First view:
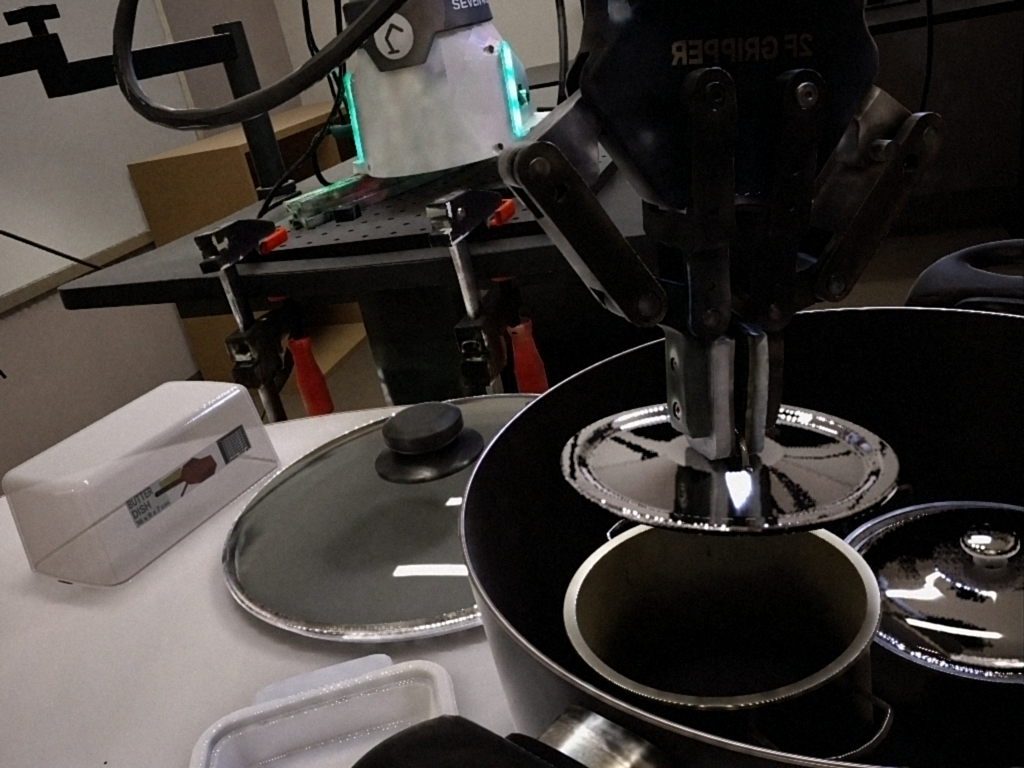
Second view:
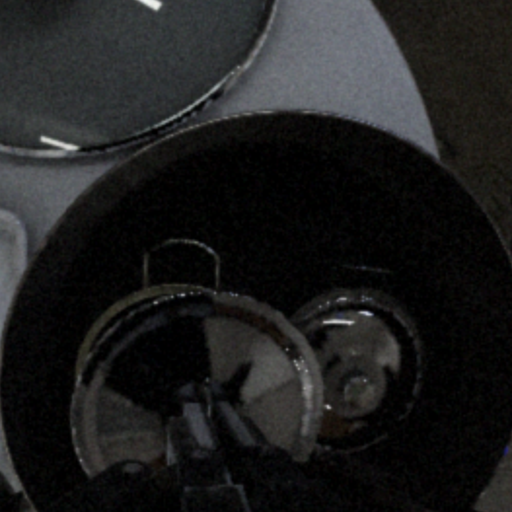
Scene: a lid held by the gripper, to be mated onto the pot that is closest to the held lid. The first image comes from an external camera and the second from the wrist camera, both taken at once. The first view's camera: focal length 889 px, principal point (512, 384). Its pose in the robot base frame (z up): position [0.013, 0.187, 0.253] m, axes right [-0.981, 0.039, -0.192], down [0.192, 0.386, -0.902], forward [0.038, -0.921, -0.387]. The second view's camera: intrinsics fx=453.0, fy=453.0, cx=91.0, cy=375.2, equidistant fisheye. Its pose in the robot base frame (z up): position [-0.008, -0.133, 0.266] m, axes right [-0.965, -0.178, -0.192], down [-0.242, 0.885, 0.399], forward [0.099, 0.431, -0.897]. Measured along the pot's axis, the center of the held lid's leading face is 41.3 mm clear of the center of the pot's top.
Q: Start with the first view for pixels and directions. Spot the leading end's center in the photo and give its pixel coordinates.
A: (723, 461)

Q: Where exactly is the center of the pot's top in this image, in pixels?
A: (714, 592)

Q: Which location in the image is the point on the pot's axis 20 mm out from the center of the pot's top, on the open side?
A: (708, 539)

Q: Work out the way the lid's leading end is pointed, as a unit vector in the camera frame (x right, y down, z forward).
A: [0.07, 0.95, 0.30]

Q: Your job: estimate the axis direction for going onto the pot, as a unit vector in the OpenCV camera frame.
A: [0.19, 0.90, 0.39]

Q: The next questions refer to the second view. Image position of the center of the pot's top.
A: (176, 387)

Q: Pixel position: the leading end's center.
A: (202, 419)

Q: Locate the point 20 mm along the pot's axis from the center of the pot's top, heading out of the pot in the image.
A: (175, 406)

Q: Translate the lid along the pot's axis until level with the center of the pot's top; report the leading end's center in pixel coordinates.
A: (199, 376)

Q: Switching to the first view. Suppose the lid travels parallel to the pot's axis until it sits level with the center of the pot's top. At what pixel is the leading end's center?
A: (735, 572)

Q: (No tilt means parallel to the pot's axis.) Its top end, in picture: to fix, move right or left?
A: left

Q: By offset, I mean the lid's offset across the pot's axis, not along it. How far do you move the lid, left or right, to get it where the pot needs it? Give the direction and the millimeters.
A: 7.4 mm left

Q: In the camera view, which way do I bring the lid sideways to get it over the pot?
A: To the left

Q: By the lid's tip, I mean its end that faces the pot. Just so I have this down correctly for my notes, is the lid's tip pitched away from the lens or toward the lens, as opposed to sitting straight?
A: Toward

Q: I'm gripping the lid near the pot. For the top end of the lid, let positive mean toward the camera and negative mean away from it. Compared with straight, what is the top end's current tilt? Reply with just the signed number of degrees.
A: -7

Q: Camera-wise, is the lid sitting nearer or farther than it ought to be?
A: farther

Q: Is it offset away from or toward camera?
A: Away

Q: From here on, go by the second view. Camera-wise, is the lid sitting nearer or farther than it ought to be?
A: nearer

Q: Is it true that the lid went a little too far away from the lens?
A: No

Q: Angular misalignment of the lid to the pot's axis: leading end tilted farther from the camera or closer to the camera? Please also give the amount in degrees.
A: 3 degrees farther
